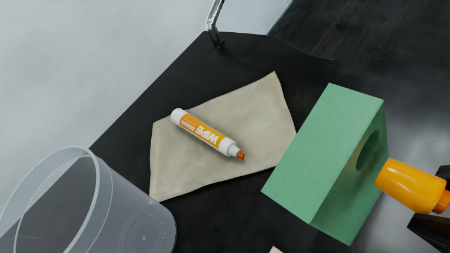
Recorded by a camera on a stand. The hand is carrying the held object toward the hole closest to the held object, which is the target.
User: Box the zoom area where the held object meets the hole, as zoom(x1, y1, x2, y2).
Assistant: zoom(270, 70, 440, 240)
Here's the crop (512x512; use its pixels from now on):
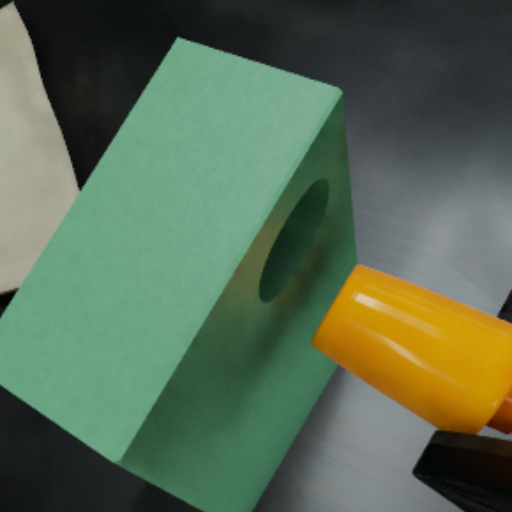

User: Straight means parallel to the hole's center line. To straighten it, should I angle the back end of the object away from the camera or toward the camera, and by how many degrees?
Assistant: Toward the camera, 8 degrees

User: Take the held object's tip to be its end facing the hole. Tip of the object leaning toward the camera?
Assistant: Yes

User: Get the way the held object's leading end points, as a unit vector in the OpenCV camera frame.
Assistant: [-0.74, -0.44, 0.50]

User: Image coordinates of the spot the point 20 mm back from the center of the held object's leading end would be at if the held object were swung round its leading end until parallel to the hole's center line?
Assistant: [475, 370]

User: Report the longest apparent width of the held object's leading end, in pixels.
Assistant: 96 px

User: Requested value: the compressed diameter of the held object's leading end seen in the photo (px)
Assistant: 3 px

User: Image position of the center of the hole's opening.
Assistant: [294, 241]

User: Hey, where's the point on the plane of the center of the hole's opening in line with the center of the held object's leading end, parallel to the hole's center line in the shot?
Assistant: [291, 284]

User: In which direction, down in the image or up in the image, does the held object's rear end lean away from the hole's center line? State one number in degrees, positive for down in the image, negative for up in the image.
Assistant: 3

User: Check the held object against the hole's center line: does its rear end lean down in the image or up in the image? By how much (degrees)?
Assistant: Down, 3°

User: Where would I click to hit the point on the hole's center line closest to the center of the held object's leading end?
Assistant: [338, 260]

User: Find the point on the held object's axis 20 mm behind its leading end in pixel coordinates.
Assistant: [471, 375]

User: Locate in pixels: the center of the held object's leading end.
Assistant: [332, 303]

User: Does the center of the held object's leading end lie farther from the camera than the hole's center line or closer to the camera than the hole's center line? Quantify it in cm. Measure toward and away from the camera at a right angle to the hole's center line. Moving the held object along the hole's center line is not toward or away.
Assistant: Farther, 1.19 cm

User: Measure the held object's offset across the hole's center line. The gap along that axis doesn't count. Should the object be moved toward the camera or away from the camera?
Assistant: toward the camera

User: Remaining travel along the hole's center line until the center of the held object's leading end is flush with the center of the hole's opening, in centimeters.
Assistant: 0.65 cm
